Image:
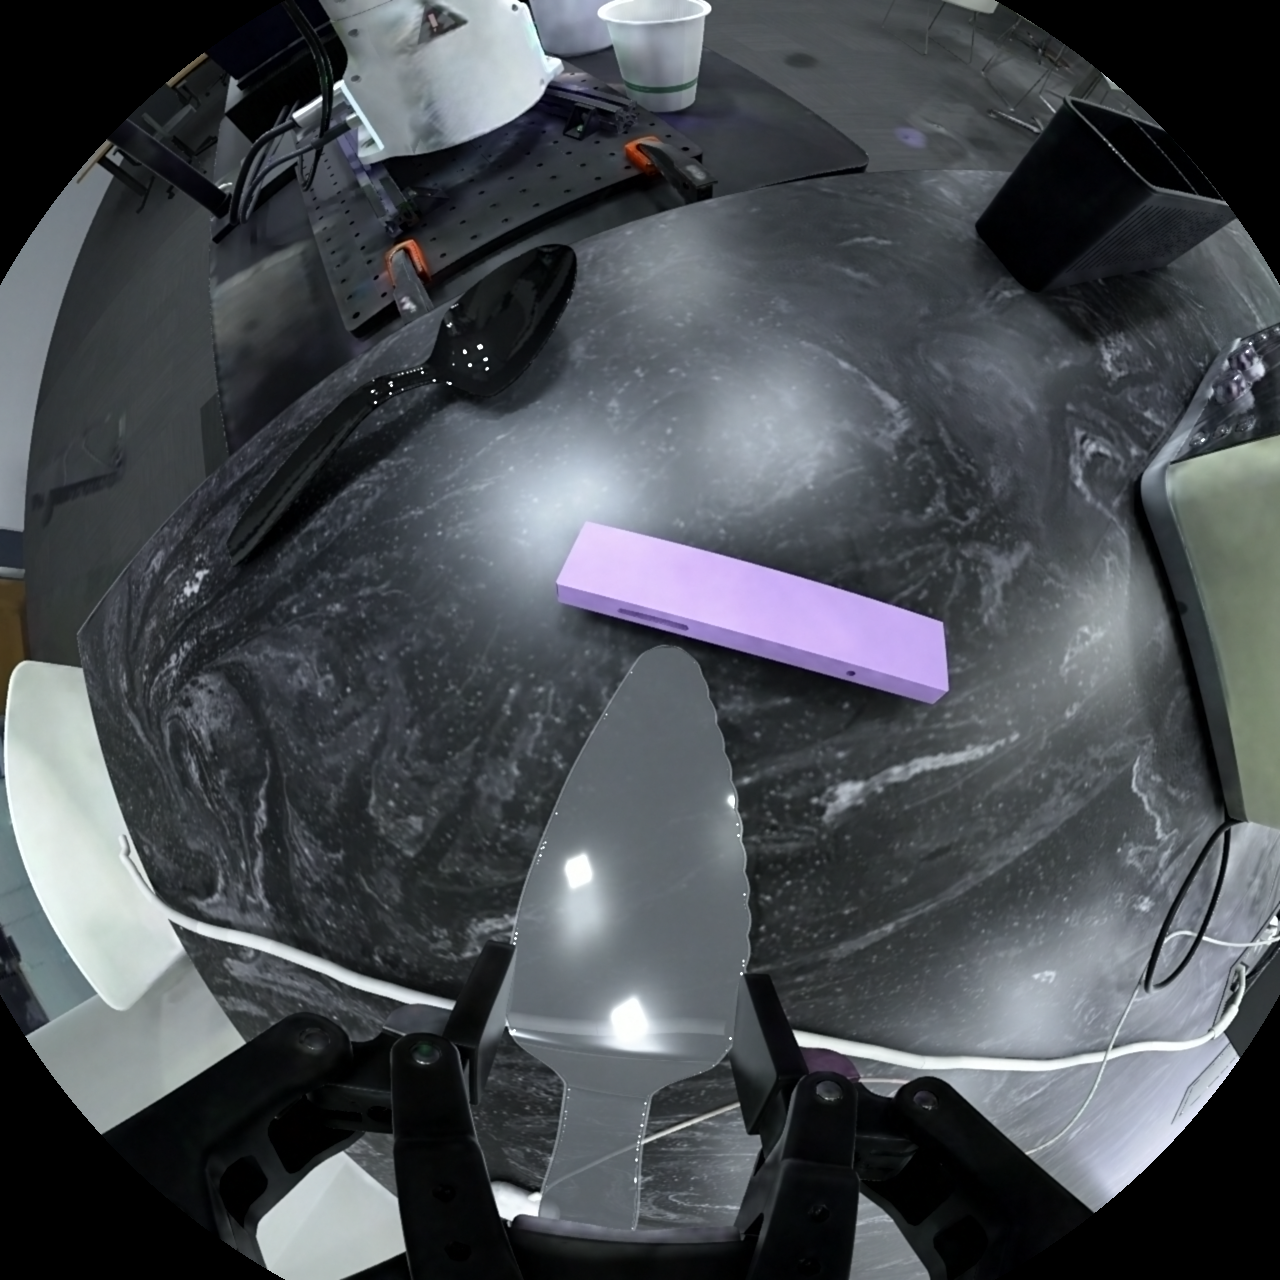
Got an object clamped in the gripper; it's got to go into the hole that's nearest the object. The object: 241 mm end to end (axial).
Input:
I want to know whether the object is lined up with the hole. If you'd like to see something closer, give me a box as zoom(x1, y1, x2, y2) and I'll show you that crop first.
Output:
zoom(510, 580, 820, 890)
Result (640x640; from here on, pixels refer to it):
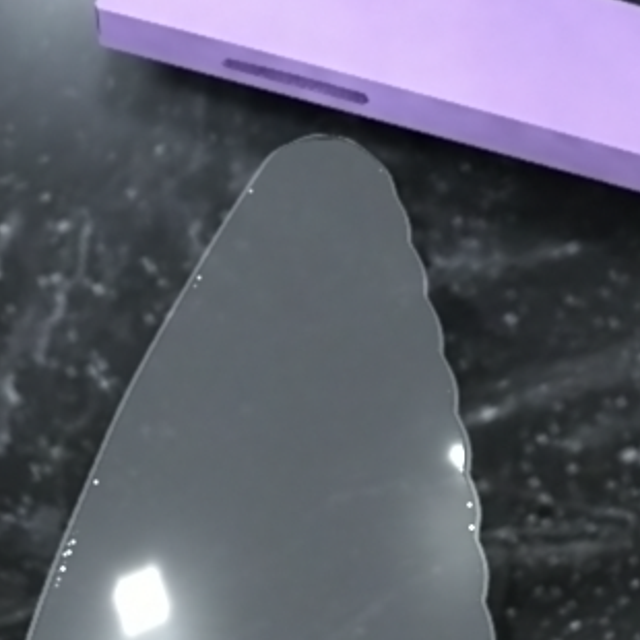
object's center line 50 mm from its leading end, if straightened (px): (244, 436)
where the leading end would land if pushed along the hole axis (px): (341, 103)
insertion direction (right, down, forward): [0.27, -0.80, 0.53]
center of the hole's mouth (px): (295, 80)

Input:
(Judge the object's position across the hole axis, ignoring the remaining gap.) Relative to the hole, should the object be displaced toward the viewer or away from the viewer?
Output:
Toward the viewer

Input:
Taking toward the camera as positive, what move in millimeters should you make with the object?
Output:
2 mm
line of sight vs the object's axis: 57°

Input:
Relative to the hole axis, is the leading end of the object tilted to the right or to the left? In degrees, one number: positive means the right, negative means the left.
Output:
-8

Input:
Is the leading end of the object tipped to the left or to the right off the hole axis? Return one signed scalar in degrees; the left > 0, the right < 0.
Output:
8
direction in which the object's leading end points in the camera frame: [0.13, -0.83, 0.55]
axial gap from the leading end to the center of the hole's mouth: 6 mm
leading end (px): (332, 134)

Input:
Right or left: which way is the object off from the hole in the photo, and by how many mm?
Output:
Right, 8 mm

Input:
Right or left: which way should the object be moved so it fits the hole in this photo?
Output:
left
